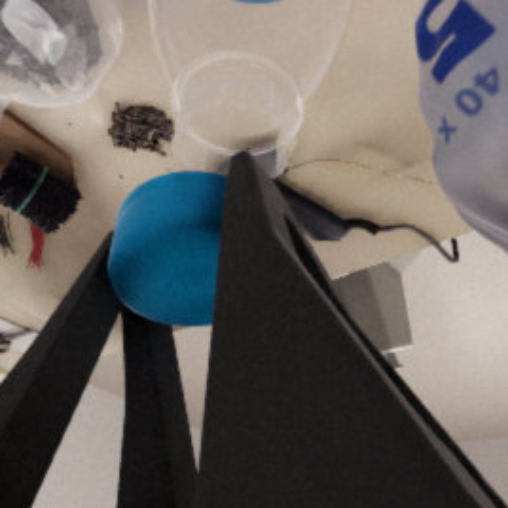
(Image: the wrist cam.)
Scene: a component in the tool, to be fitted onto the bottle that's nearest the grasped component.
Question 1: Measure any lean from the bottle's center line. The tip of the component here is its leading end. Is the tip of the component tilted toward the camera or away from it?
away
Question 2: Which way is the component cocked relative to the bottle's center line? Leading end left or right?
left
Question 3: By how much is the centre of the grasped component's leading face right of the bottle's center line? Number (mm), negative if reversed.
-6
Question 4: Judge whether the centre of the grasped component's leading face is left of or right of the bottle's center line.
left
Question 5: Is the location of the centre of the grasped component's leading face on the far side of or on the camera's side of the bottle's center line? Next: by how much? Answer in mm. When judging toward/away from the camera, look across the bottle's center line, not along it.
13 mm to the far side
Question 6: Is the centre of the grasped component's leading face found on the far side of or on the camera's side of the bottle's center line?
far side
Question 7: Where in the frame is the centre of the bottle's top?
[232, 147]
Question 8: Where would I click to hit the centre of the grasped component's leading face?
[193, 227]
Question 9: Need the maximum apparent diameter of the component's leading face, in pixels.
152
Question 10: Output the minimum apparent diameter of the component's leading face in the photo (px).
106
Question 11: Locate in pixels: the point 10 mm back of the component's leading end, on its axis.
[191, 264]
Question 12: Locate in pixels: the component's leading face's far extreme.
[188, 275]
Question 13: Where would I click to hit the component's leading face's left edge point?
[116, 222]
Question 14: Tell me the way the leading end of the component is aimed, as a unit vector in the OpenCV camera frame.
[-0.01, -0.60, 0.80]
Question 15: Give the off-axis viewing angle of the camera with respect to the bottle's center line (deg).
46
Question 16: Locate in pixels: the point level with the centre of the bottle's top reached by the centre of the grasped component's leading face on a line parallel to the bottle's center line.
[200, 182]
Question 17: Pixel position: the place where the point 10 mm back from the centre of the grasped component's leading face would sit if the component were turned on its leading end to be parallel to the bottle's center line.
[186, 268]
